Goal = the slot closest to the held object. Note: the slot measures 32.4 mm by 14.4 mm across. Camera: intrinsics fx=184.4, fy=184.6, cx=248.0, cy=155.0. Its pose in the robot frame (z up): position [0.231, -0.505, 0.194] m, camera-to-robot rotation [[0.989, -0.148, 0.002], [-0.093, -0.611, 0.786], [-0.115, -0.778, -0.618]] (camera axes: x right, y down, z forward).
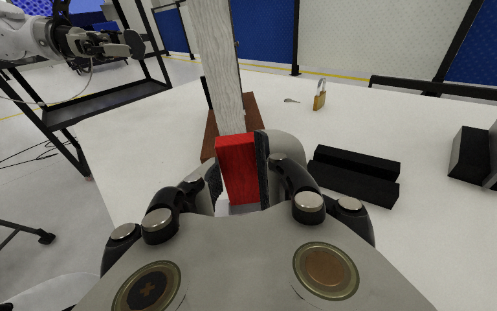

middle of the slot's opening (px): (246, 206)
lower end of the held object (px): (245, 202)
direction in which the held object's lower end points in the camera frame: [0.11, 0.80, 0.60]
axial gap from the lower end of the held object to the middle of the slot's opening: 2.0 mm
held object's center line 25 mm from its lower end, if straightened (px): (242, 183)
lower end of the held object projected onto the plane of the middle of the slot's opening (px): (246, 203)

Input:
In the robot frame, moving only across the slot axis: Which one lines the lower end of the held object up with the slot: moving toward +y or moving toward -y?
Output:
-y

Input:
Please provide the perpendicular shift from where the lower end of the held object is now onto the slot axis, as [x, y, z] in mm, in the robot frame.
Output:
[-0.2, -2.7, 0.0]

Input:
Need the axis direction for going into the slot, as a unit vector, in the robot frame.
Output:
[0.00, 0.00, -1.00]

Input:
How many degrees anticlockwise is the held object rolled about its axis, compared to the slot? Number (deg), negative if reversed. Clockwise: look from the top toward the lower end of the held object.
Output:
-1

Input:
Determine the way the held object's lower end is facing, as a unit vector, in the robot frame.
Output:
[-0.01, -0.03, -1.00]

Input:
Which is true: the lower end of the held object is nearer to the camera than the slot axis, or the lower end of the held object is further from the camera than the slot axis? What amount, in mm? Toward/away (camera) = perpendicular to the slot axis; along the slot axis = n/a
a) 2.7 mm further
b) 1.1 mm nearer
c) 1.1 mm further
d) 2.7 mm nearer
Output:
a

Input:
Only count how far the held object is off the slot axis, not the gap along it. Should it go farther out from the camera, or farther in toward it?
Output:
Farther in toward the camera, 2.7 mm.
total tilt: 2°
